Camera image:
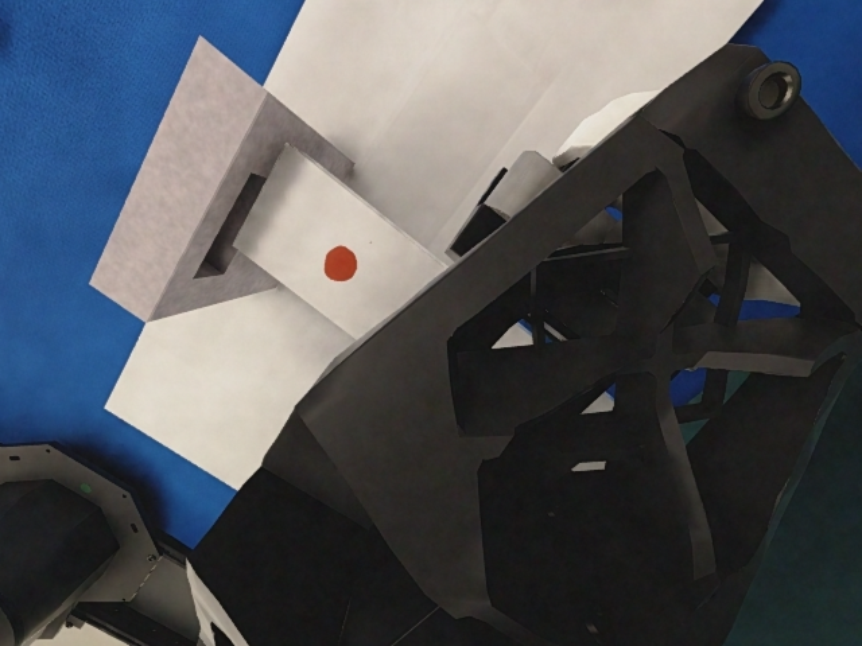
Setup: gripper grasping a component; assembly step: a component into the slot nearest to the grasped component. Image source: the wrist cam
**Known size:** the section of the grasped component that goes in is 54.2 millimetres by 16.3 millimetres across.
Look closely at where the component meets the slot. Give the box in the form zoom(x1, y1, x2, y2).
zoom(110, 10, 420, 320)
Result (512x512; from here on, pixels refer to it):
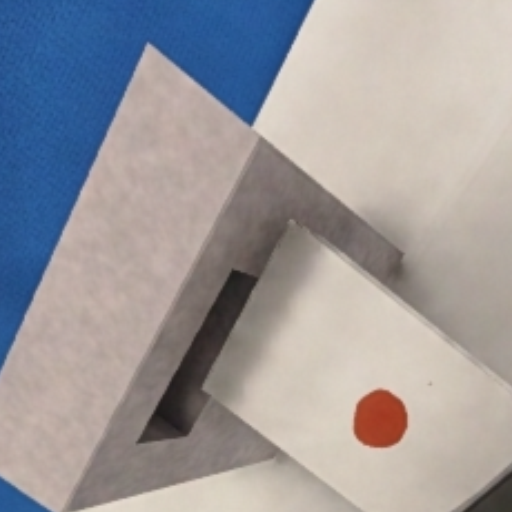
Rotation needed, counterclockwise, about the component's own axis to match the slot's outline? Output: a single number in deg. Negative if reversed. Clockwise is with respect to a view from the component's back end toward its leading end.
-1.0
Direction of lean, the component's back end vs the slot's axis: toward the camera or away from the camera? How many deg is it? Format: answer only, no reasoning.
Toward, 3.6°
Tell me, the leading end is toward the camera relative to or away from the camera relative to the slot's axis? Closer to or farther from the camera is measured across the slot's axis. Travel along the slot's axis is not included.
Toward
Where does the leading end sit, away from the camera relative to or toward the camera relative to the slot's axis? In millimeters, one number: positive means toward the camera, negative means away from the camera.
3.1
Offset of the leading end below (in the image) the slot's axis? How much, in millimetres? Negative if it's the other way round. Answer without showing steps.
-21.4
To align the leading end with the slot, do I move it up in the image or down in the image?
Down
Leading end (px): [262, 312]
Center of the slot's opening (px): [207, 362]
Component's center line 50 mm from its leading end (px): [400, 419]
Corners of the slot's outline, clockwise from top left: [232, 268], [276, 283], [187, 436], [135, 444]
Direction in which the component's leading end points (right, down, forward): [-0.79, -0.61, -0.06]
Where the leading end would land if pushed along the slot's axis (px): [250, 303]
